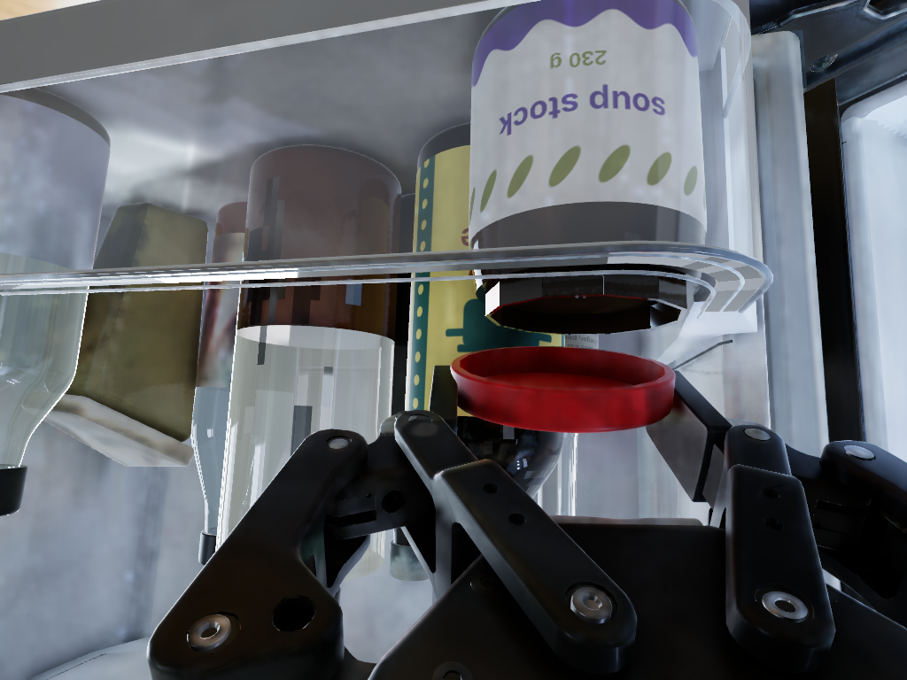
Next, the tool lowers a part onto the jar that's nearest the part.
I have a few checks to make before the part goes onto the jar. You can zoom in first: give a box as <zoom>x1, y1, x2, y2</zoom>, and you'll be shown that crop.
<zoom>380, 150, 810, 580</zoom>
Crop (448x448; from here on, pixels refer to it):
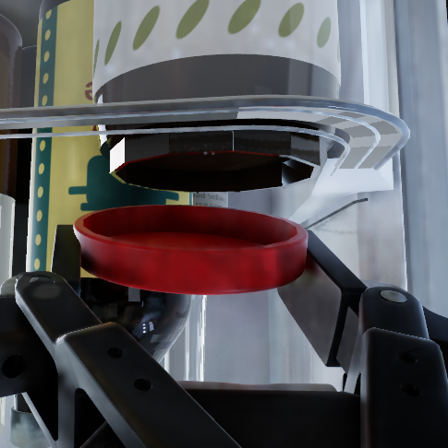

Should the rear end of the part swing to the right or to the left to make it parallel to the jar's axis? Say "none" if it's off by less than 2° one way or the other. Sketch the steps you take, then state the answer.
Leading end at [186, 223]
10 mm back along its center line: [185, 257]
If it were straight, that would be at [185, 258]
The difference has a component of 0.9 px to the left
At about 3.6 px/mm, that's 0.9 / 3.6 = 0.2 mm
Its rear end leans asin(0.2 / 10) = 1° that way, so its leading end points to the right
Answer: none

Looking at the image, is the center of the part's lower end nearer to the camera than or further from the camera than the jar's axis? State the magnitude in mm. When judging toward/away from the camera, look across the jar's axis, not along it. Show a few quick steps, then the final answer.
Leading end at [186, 223], jar at [211, 176]
Gap along the axis ≈ 13.5 mm
Pushed straight on, it lands at [187, 176]
Its miss has a component of 0.2 px further from the camera
Scale that way ≈ 0.71 px/mm
Offset = 0.2 / 0.71 = 0.3 mm
Answer: Further, 0.3 mm

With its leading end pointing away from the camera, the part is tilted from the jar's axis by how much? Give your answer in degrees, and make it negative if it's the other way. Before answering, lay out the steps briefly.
If it were straight, the part would be seen about 83° from end-on
It's seen about 101° from end-on
Its rear end leans 101 - 83 = 18° further from the camera, so its leading end points nearer to the camera
Answer: -18
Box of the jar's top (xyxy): [111, 151, 319, 193]
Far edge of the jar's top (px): [209, 194]
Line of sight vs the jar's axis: 78°
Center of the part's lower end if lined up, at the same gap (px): [211, 223]
